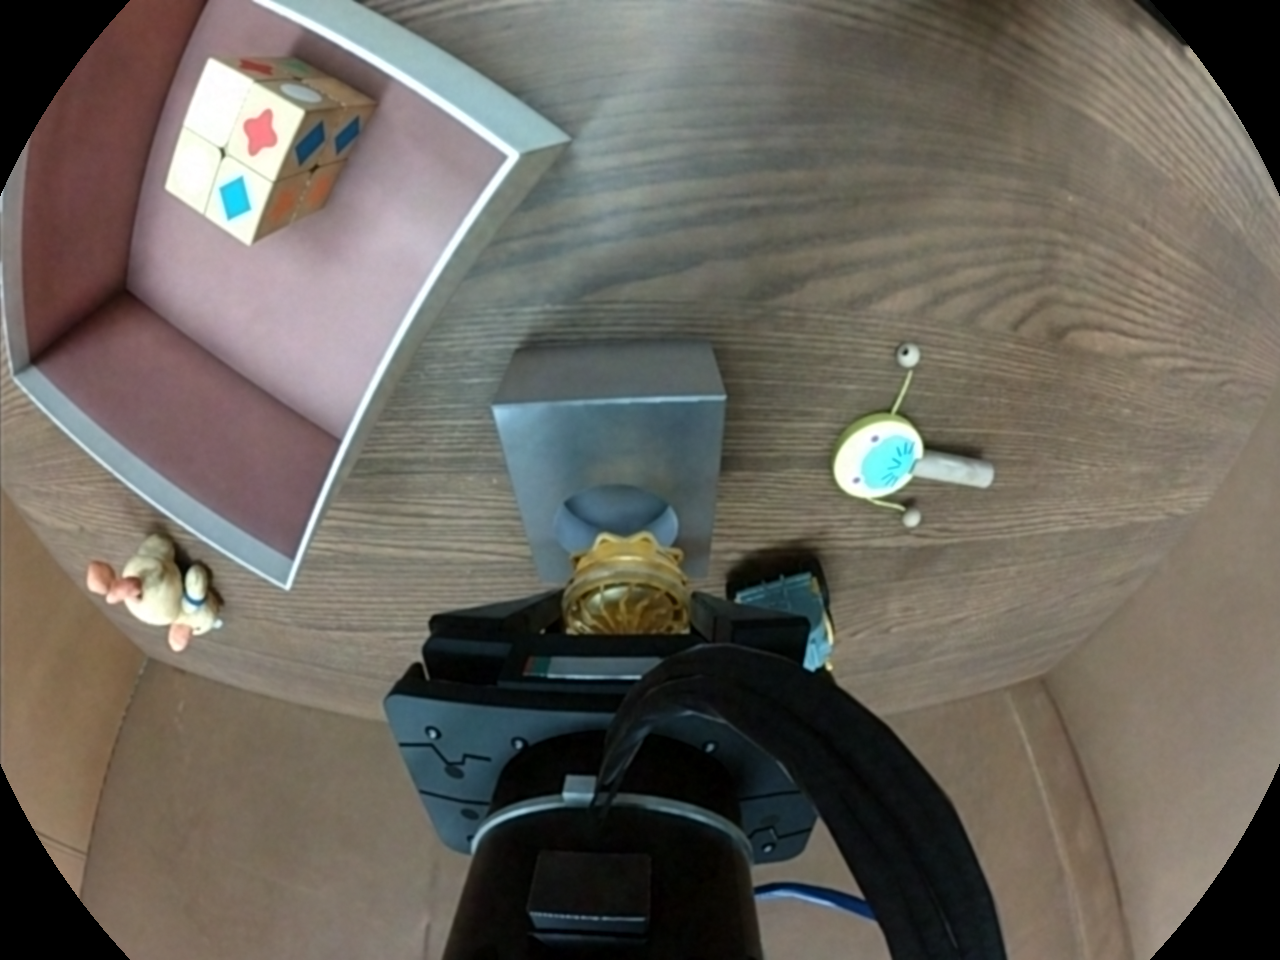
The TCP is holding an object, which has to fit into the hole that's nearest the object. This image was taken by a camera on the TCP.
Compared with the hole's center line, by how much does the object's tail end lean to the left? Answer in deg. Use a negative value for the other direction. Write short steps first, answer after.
Leading end at [627, 573]
30 mm back along its center line: [627, 632]
If it were straight, that would be at [627, 635]
The difference has a component of 0.4 px to the left
At about 2.64 px/mm, that's 0.4 / 2.64 = 0.2 mm
Its tail end leans asin(0.2 / 30) = 0° that way
Answer: 0
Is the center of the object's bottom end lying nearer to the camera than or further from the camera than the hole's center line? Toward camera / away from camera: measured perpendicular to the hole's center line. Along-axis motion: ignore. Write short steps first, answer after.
Leading end at [627, 573], hole at [615, 529]
Gap along the axis ≈ 16.0 mm
Pushed straight in, it lands at [627, 544]
Its miss has a component of 14.7 px further from the camera
Scale that way ≈ 1.52 px/mm
Offset = 14.7 / 1.52 = 9.7 mm
Answer: Further
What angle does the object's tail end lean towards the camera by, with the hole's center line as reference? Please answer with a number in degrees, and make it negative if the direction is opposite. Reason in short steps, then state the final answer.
Leading end at [627, 573]
30 mm back along its center line: [627, 632]
If it were straight, that would be at [627, 635]
The difference has a component of 3.5 px nearer to the camera
At about 1.29 px/mm, that's 3.5 / 1.29 = 2.7 mm
Its tail end leans asin(2.7 / 30) = 5° that way, so its leading end points further from the camera
Answer: +5
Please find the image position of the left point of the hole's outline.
[553, 528]
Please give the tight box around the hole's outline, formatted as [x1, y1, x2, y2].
[553, 484, 677, 567]
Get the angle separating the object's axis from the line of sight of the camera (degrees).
48°
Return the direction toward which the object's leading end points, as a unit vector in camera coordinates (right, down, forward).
[-0.01, -0.60, 0.80]
